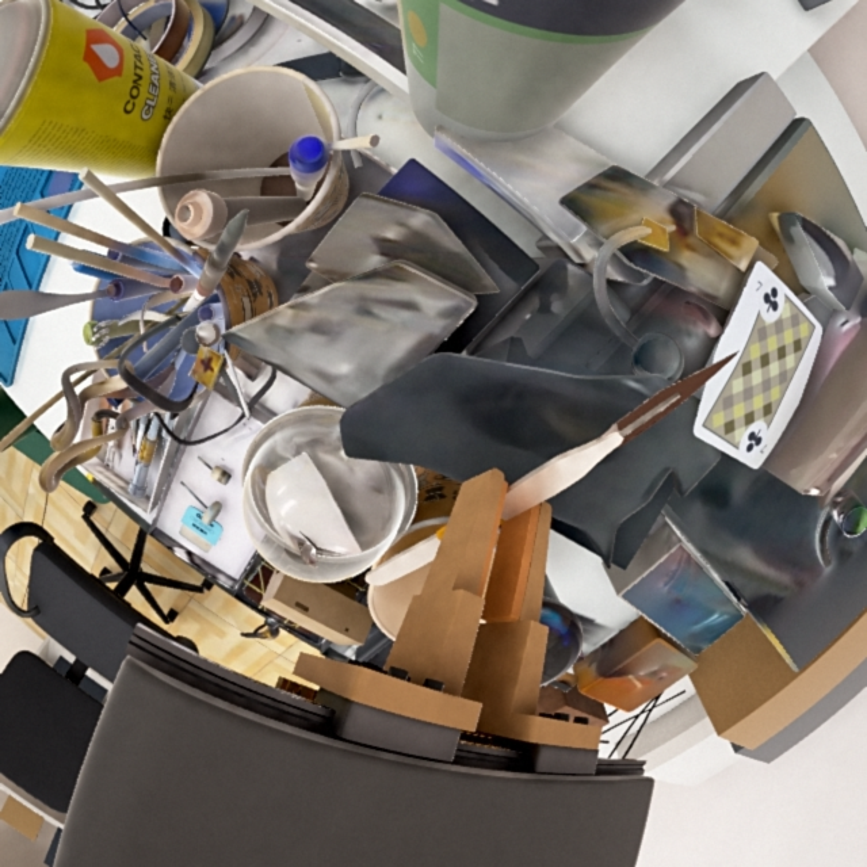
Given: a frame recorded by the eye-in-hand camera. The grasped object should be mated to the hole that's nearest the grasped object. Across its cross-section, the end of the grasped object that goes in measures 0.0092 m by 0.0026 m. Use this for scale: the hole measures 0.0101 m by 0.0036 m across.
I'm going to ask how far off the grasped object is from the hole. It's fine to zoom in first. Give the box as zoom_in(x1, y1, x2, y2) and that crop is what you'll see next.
zoom_in(230, 500, 410, 680)
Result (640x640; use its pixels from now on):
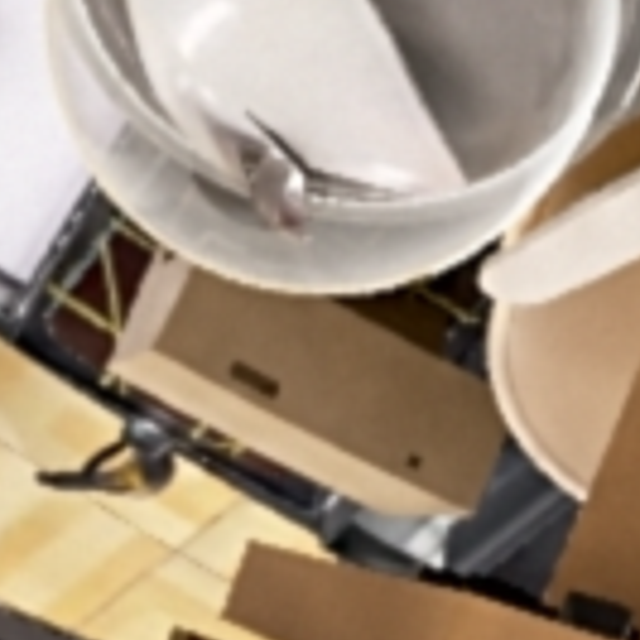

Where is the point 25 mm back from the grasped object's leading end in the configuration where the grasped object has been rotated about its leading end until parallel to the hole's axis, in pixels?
(591, 256)

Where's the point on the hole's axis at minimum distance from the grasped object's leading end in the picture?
(507, 304)

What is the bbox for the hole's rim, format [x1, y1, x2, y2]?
[228, 361, 279, 398]

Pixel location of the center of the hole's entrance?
(254, 379)

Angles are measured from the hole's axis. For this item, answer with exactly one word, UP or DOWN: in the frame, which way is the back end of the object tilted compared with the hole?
UP

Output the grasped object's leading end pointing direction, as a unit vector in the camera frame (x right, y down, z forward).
[-0.59, 0.51, 0.62]

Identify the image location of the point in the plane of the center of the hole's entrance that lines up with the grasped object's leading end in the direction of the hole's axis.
(247, 370)

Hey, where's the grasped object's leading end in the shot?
(496, 289)

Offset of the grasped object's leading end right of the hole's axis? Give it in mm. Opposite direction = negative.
-1.5

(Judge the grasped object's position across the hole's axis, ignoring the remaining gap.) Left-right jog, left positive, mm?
-1.5 mm

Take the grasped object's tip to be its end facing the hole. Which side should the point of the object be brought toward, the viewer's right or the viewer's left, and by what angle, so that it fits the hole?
The viewer's right, 6°

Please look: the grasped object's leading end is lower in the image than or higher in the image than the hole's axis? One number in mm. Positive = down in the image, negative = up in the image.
-1.5

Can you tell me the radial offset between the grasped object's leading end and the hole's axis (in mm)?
2.1 mm
